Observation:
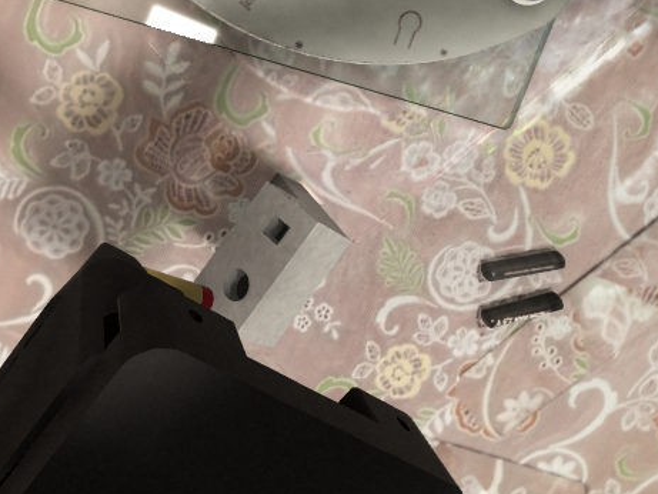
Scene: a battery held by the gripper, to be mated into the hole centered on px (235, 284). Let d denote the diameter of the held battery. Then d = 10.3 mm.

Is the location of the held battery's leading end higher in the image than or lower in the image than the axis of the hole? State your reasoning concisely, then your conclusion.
Leading end at [207, 301], hole at [235, 284]
Gap along the axis ≈ 8.3 mm
Pushed straight in, it lands at [219, 304]
Its miss has a component of 23.9 px toward the bottom of the picture
Scale that way ≈ 2.64 px/mm
Offset = 23.9 / 2.64 = 9.1 mm
Answer: lower

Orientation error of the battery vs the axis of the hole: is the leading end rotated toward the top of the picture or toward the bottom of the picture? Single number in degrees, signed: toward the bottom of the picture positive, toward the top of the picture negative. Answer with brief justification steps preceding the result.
Leading end at [207, 301]
10 mm back along its center line: [189, 295]
If it were straight, that would be at [192, 296]
The difference has a component of 0.2 px toward the top of the picture
At about 2.8 px/mm, that's 0.2 / 2.8 = 0.1 mm
Its tail end leans asin(0.1 / 10) = 1° that way, so its leading end points toward the bottom of the picture
Answer: 1

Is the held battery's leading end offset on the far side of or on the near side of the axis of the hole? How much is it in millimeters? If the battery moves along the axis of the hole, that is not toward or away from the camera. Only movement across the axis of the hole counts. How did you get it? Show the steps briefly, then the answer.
Leading end at [207, 301], hole at [235, 284]
Gap along the axis ≈ 8.3 mm
Pushed straight in, it lands at [219, 304]
Its miss has a component of 11.4 px to the far side
Scale that way ≈ 2.07 px/mm
Offset = 11.4 / 2.07 = 5.5 mm
Answer: far side, 5.5 mm

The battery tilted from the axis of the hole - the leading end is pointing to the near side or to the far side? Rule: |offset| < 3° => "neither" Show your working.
Leading end at [207, 301]
10 mm back along its center line: [189, 295]
If it were straight, that would be at [192, 296]
The difference has a component of 3.0 px to the far side
At about 2.06 px/mm, that's 3.0 / 2.06 = 1.5 mm
Its tail end leans asin(1.5 / 10) = 9° that way, so its leading end points to the near side
Answer: near side

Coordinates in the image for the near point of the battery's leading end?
[215, 304]

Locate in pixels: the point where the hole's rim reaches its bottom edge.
[232, 301]

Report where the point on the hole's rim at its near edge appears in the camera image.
[248, 288]

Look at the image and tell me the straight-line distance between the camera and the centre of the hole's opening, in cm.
21.7 cm

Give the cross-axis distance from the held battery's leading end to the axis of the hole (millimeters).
10.6 mm
